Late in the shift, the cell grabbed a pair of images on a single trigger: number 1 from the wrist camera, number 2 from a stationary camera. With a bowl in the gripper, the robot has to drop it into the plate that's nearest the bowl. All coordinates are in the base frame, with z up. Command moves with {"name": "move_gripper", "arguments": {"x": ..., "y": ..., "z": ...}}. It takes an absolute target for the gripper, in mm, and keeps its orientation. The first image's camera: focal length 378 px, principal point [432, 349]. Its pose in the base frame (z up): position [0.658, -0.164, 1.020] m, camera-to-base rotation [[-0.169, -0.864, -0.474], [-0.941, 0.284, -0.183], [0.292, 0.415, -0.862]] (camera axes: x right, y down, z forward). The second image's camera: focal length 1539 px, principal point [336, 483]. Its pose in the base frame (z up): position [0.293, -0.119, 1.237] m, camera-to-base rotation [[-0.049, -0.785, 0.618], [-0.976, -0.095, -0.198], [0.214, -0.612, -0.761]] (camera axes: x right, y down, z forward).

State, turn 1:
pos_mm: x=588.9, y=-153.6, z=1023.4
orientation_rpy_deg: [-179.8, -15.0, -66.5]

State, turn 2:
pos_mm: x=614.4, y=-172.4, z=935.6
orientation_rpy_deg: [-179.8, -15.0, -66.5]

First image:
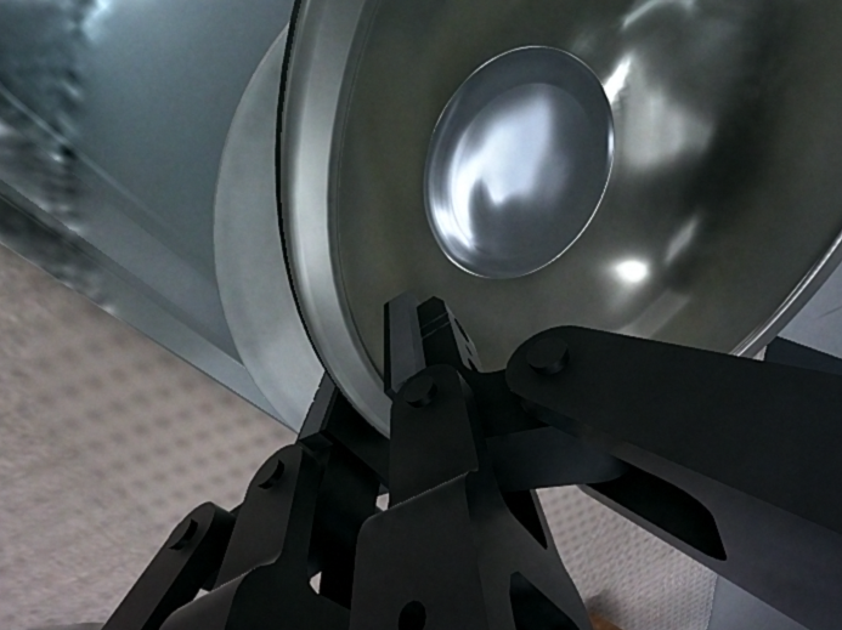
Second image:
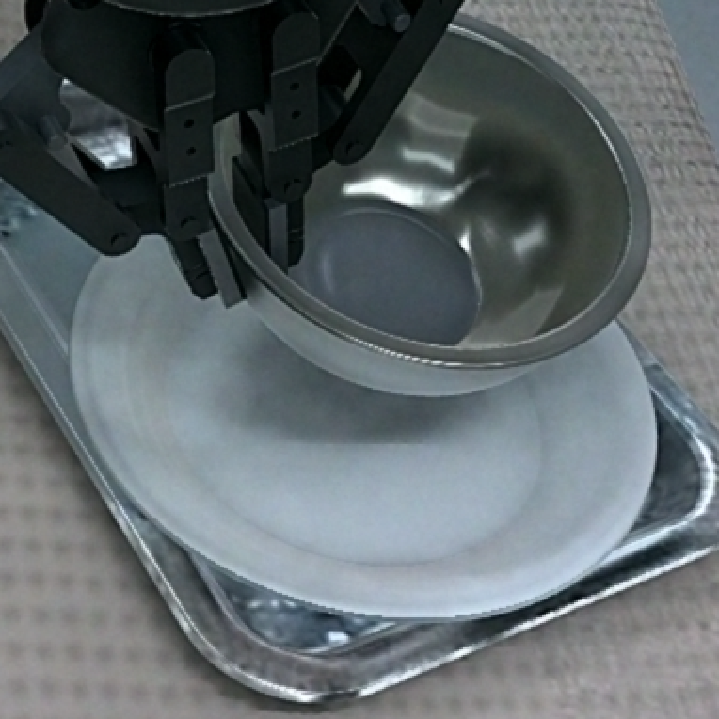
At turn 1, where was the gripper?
x=588.9, y=-153.6, z=1023.4
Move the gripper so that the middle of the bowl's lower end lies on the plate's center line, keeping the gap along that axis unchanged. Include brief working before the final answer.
Now at x=614.4, y=-172.4, z=935.6
Move by x=-33.1, y=4.0, z=0.0
x: 614.4 - 33.1 = 581.3
y: -172.4 + 4.0 = -168.4
z: 935.6 + 0.0 = 935.6
Final answer: {"name": "move_gripper", "arguments": {"x": 581.3, "y": -168.4, "z": 935.6}}
